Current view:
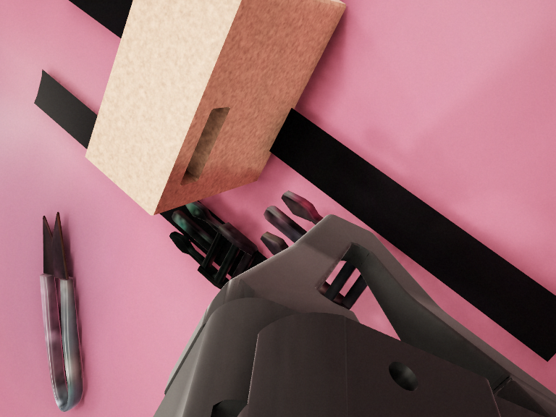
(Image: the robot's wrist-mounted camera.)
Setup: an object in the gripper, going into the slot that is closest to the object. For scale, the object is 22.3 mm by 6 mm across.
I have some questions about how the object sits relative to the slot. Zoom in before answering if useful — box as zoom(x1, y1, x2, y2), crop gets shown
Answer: zoom(110, 80, 400, 370)
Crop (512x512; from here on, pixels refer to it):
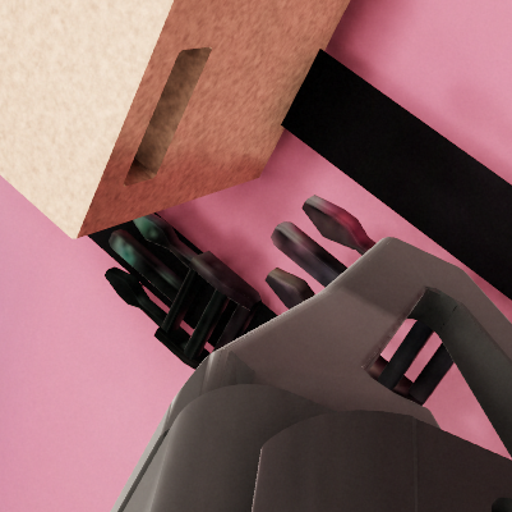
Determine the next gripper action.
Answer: Roll the object 6.8° clockwise, as seen from its rear end. Shift the object 3 mm up in the image and 20 mm towards the camera. Then guide it straight in.
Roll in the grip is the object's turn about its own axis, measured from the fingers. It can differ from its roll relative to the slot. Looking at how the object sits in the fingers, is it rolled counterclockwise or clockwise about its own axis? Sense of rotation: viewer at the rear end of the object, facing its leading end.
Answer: Counterclockwise
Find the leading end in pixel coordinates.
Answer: (277, 229)
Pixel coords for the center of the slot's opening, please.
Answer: (166, 118)
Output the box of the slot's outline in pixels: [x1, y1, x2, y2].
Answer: [121, 46, 213, 187]
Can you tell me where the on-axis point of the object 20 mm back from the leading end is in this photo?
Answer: (370, 305)
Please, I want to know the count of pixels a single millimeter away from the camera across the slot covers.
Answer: 3.2
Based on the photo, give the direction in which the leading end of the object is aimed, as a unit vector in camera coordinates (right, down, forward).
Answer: [-0.75, -0.60, 0.28]
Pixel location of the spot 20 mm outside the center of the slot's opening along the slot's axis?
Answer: (264, 196)
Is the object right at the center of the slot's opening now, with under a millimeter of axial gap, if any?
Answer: No
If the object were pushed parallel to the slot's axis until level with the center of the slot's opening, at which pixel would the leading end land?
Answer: (199, 166)
